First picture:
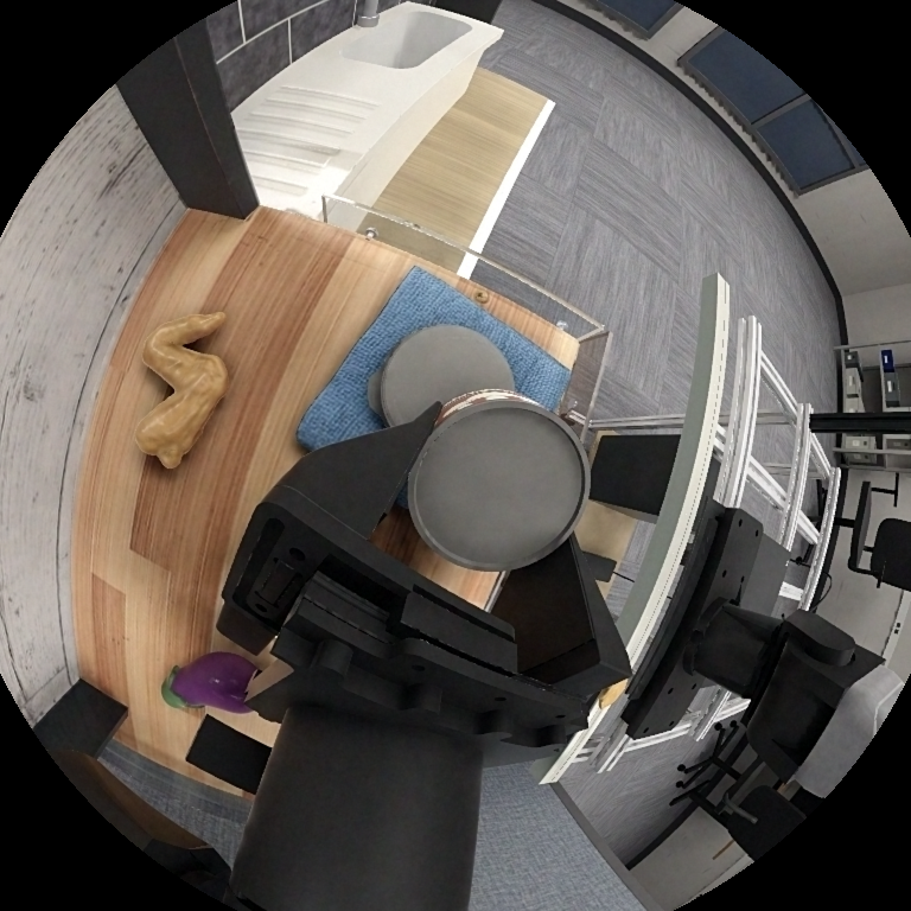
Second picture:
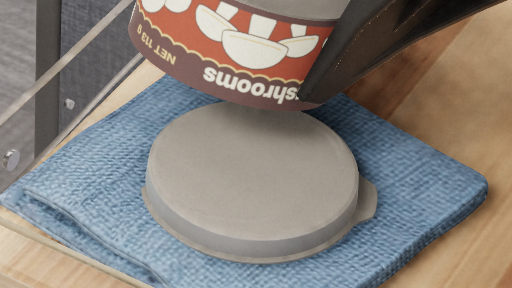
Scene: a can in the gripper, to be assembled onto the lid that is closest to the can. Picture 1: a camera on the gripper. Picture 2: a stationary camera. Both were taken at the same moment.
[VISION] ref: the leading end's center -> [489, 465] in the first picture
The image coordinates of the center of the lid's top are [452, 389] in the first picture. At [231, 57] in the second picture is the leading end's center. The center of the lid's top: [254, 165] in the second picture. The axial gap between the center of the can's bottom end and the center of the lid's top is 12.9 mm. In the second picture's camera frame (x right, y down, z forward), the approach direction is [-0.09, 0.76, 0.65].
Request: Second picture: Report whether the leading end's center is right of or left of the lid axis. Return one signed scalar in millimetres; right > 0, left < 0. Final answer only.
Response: -10.3

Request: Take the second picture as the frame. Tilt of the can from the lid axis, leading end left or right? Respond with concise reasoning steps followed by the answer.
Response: Leading end at [231, 57]
10 mm back along its center line: [241, 28]
If it were straight, that would be at [233, 30]
The difference has a component of 7.1 px right
At about 3.32 px/mm, that's 7.1 / 3.32 = 2.1 mm
Its rear end leans asin(2.1 / 10) = 12° that way, so its leading end points left
Answer: Left

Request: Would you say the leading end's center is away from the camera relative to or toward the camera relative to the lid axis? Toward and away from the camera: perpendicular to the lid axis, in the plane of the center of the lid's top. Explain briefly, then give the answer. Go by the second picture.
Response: The second picture: leading end at [231, 57], lid at [254, 165]
The first picture: leading end at [489, 465], lid at [452, 389]
Let g be the gap along the axis, d the offset away from the second picture's camera, and s the offset to the right in the second picture
s ≈ -10.3 mm
In the second picture it looks 31.9 mm out along the axis: 0.75 g + 0.66 d + 0.01 s = 31.9
In the first picture it looks 35.0 mm across the axis (down is positive): 0.9 d - 0.44 s = 35.0
Solving: g = 12.9 mm, d = 33.9 mm
Answer: Away

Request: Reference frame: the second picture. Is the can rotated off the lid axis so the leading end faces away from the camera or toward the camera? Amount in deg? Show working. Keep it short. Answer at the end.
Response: Leading end at [231, 57]
10 mm back along its center line: [241, 28]
If it were straight, that would be at [233, 30]
The difference has a component of 5.1 px away from the camera
At about 2.0 px/mm, that's 5.1 / 2.0 = 2.6 mm
Its rear end leans asin(2.6 / 10) = 15° that way, so its leading end points toward the camera
Answer: Toward, 15 degrees

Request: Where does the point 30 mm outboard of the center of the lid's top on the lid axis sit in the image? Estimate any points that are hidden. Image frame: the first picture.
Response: [473, 378]

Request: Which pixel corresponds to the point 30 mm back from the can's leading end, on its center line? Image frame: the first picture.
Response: [503, 494]

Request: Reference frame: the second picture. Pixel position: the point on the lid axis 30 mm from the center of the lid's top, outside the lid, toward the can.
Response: [263, 86]

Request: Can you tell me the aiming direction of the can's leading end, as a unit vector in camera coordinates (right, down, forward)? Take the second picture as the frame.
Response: [-0.31, 0.86, 0.41]

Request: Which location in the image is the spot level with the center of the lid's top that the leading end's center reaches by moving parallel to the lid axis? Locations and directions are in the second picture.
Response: [227, 90]

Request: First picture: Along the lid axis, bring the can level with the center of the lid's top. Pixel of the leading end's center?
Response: [479, 463]

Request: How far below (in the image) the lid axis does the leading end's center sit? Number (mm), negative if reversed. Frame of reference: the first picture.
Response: 34.6
